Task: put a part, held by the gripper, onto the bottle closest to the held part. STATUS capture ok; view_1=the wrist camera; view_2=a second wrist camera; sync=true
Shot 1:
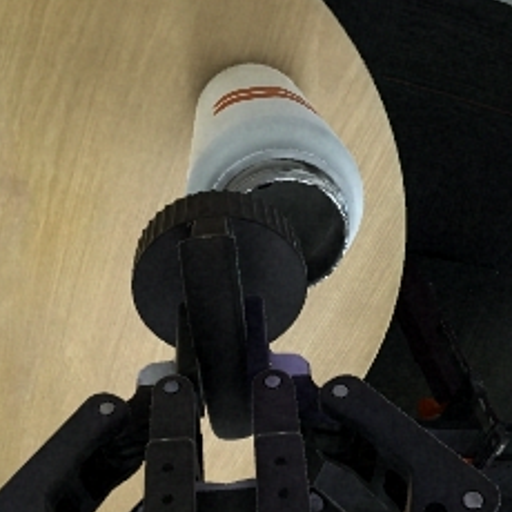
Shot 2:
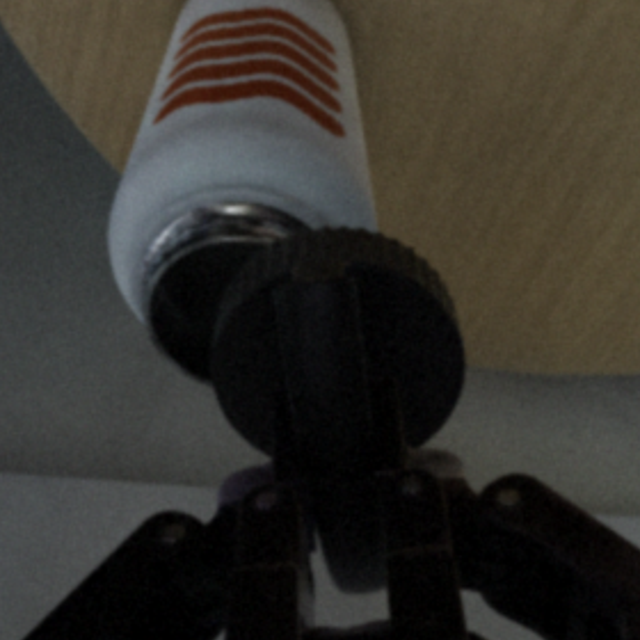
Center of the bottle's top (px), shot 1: [284, 239]
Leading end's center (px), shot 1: [218, 263]
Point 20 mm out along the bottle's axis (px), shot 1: [290, 260]
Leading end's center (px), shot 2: [337, 336]
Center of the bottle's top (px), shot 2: [239, 320]
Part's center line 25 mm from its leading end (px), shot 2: [339, 386]
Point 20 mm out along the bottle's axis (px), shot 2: [236, 362]
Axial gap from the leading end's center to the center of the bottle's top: 15 mm
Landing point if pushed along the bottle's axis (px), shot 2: [335, 306]
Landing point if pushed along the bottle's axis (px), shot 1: [218, 247]
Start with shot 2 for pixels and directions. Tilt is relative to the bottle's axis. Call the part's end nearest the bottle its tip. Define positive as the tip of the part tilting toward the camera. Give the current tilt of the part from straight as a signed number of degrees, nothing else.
-6
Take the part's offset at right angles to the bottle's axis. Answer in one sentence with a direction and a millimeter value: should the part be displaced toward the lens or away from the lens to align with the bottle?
It should be displaced 6 mm away from the lens.
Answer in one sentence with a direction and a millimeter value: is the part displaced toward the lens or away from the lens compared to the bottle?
It is displaced 6 mm toward the lens.
